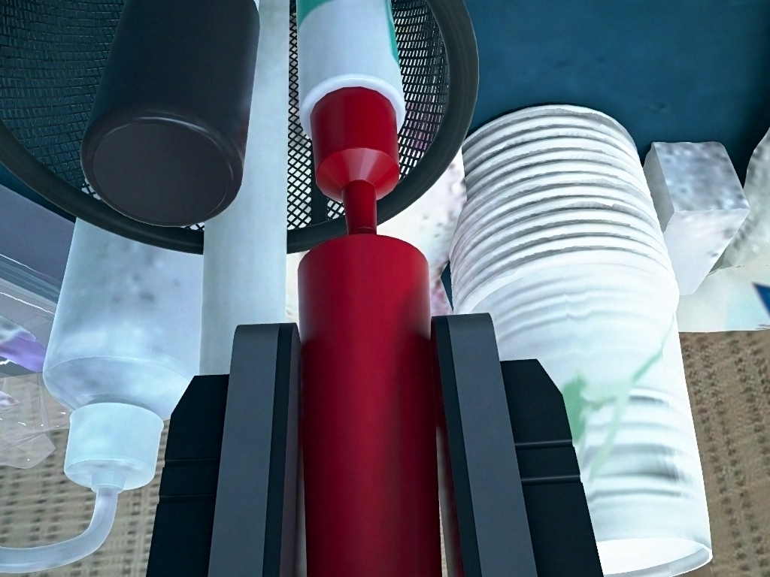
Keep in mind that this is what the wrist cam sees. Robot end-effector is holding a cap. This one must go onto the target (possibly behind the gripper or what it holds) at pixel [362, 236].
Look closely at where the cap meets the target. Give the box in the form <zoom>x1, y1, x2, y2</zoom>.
<zoom>240, 90, 560, 410</zoom>
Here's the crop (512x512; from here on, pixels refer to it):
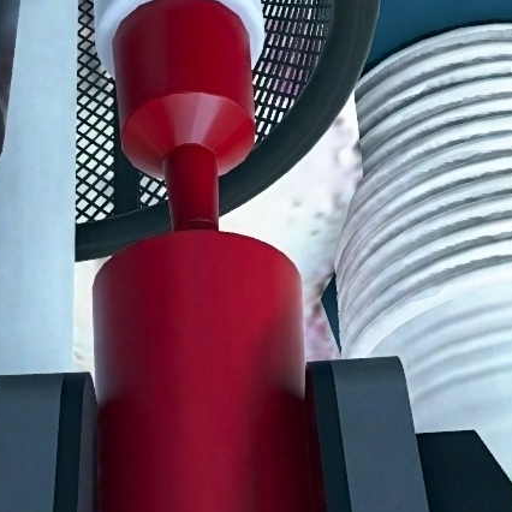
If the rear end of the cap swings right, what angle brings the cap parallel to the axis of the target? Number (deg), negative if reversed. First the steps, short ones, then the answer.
Leading end at [197, 288]
20 mm back along its center line: [205, 511]
If it were straight, that would be at [205, 506]
The difference has a component of 0.2 px right
At about 13.28 px/mm, that's 0.2 / 13.28 = 0.0 mm
Its rear end leans asin(0.0 / 20) = 0° that way
=> 0
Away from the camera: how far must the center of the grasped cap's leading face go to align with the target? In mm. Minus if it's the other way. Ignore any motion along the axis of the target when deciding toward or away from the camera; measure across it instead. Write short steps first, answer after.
Leading end at [197, 288], target at [195, 234]
Gap along the axis ≈ 5.7 mm
Pushed straight on, it lands at [195, 235]
Its miss has a component of 1.0 px away from the camera
Scale that way ≈ 7.11 px/mm
Offset = 1.0 / 7.11 = 0.1 mm
=> -0.1
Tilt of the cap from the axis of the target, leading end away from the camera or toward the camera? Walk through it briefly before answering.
If it were straight, the cap would be seen about 55° from end-on
It's seen about 57° from end-on
Its rear end leans 57 - 55 = 2° away from the camera, so its leading end points toward the camera
=> toward
